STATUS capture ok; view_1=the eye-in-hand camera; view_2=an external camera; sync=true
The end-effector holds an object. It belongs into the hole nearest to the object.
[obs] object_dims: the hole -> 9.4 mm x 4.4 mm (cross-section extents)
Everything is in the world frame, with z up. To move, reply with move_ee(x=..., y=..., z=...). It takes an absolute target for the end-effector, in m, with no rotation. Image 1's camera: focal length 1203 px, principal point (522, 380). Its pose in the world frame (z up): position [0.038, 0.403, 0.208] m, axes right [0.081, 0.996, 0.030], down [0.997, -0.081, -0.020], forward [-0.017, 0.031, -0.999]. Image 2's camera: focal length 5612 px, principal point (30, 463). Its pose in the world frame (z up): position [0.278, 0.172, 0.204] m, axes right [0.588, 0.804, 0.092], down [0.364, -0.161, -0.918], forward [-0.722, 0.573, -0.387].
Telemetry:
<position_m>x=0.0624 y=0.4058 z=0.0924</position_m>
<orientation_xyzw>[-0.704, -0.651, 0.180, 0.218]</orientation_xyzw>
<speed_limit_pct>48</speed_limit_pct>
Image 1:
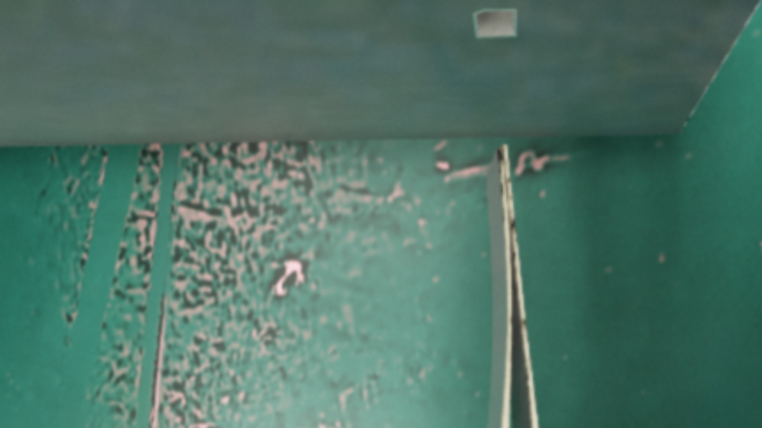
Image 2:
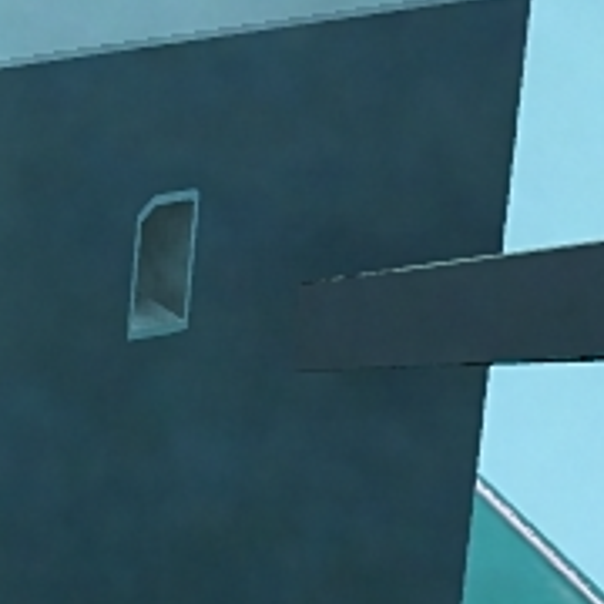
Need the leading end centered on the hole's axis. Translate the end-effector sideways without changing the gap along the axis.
move_ee(x=0.0624, y=0.4060, z=0.0908)
